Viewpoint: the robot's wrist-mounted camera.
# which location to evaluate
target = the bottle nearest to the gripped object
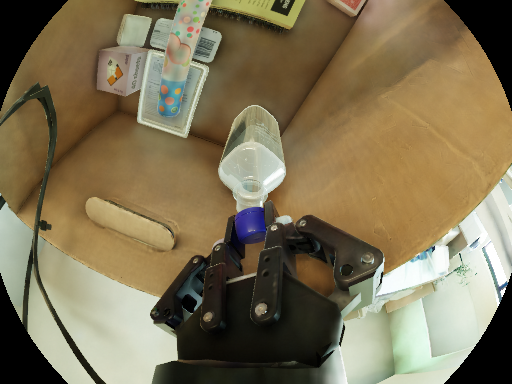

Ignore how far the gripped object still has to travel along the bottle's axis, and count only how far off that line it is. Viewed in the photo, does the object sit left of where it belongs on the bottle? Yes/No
No
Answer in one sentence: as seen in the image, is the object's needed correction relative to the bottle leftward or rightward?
Its needed correction is leftward.
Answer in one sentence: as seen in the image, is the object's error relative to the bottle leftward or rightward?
Its error is rightward.
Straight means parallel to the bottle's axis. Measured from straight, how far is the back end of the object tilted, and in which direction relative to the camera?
11°, away from the camera
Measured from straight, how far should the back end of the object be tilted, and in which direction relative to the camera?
11°, toward the camera
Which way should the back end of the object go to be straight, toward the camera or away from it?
Toward the camera, by 11°.
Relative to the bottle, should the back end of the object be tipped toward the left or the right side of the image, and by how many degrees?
Toward the left side, 15 degrees
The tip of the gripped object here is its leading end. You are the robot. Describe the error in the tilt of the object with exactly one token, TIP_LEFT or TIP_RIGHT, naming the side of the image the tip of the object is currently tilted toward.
TIP_LEFT
